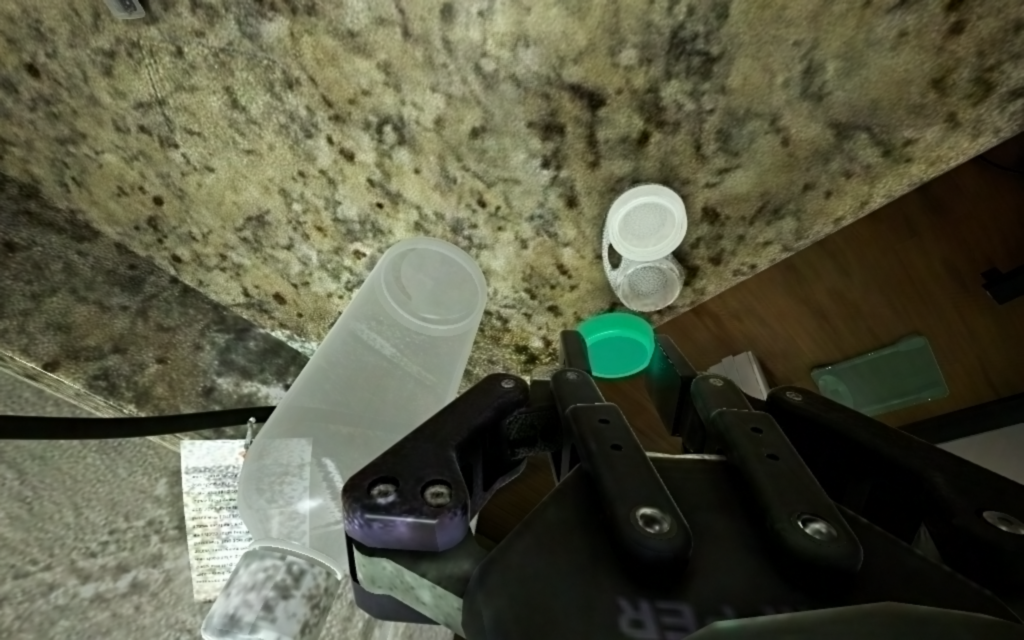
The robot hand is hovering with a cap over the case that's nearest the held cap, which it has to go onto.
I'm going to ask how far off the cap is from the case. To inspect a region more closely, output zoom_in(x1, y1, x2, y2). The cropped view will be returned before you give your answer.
zoom_in(480, 220, 740, 480)
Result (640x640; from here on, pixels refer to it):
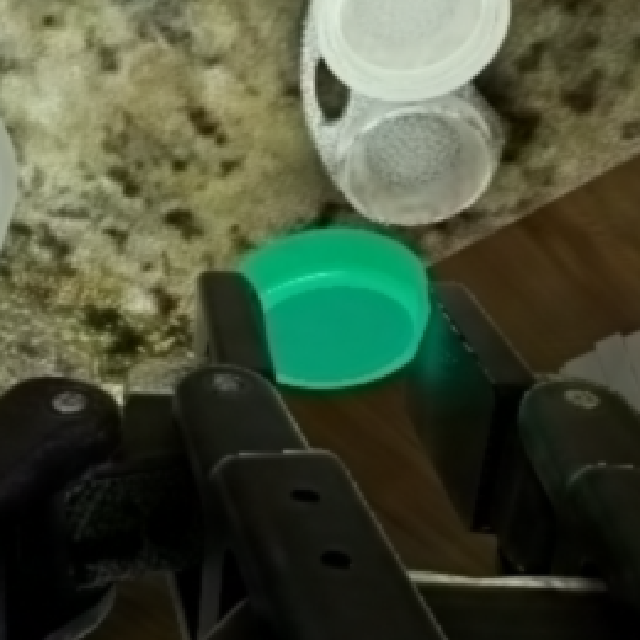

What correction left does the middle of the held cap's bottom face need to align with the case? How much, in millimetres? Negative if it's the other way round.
-16.8

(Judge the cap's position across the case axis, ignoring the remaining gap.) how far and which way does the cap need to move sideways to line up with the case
16.8 mm right

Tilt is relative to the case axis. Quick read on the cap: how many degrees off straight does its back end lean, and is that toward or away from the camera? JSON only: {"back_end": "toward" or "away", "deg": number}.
{"back_end": "away", "deg": 8}

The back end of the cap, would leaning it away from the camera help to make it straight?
No

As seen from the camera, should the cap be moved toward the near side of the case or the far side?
far

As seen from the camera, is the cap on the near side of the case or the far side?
near

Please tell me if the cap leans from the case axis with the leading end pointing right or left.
Left

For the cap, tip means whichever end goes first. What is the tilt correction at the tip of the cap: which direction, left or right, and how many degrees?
Right, 3°

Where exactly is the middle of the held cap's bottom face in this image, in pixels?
[325, 293]

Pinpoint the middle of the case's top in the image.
[415, 169]

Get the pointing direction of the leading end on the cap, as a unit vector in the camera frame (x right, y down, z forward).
[0.05, -0.75, 0.66]

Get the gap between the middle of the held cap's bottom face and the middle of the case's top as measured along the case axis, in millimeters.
37.1

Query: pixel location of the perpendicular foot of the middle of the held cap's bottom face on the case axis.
[438, 311]

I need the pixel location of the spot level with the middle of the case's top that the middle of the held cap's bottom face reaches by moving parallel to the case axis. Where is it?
[318, 154]

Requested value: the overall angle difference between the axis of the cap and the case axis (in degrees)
8
